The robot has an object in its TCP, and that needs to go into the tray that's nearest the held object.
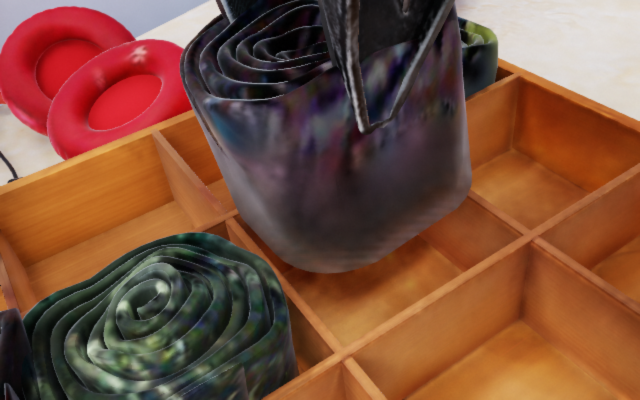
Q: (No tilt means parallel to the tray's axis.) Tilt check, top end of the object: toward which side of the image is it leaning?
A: Left

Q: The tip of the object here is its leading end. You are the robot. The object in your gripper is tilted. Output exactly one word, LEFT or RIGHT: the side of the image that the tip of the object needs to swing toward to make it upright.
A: LEFT

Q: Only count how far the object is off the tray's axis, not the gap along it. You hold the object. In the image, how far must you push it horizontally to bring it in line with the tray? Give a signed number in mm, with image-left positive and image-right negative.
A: -6.7 mm

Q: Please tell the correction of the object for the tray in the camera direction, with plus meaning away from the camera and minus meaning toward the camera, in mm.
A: -12.4 mm

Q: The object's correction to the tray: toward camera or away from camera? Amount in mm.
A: Toward camera, 12.4 mm.

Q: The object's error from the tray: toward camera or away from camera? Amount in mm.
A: Away from camera, 12.4 mm.
